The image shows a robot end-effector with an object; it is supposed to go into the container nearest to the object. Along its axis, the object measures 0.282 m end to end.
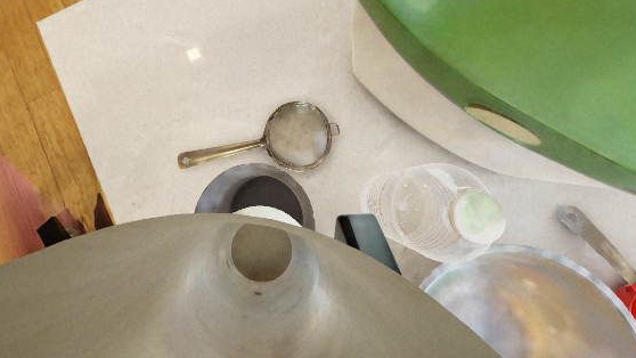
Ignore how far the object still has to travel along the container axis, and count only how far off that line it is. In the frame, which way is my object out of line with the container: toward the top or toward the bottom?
bottom
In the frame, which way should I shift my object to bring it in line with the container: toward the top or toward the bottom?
top
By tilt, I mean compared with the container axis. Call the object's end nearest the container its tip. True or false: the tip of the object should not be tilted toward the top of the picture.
False
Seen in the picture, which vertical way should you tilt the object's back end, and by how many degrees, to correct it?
Down, 4°
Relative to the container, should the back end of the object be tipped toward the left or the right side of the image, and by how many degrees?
Toward the left side, 4 degrees
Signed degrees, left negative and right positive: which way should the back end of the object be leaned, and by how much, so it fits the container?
-4°
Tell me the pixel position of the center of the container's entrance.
(253, 226)
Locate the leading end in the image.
(262, 245)
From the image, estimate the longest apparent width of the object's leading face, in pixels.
70
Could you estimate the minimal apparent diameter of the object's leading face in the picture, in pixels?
66
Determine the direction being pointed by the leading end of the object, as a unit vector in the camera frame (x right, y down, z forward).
[-0.01, 0.28, 0.96]
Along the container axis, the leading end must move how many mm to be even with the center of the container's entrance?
Can't tell exactly from nearly end-on: roughly 0 to 24 mm. A look from the side would settle it.
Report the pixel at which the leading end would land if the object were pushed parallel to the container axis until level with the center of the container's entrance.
(263, 244)
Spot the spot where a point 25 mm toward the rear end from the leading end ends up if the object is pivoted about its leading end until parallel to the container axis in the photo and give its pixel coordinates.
(259, 251)
